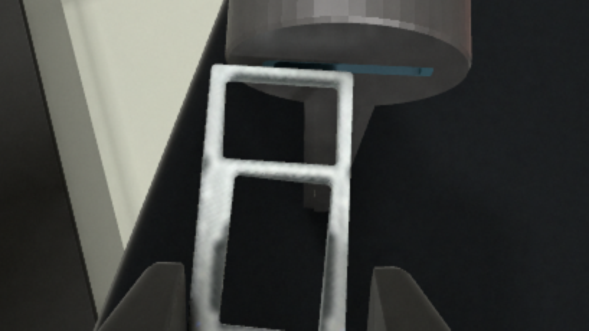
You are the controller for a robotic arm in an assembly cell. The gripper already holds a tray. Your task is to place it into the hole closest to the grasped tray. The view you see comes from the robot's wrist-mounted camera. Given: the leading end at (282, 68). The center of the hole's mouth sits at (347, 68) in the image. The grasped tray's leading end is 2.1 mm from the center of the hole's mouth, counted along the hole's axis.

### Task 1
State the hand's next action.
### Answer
Roll the tray 5 degrees counterclockwise, as seen from its rear end. Move the tray 0.69 cm right and 0.52 cm away from the camera. Then push it straight in.
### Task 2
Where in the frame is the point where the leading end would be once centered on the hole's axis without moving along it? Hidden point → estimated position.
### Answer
(347, 87)
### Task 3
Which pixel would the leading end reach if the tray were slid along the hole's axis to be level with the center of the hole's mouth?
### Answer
(283, 48)
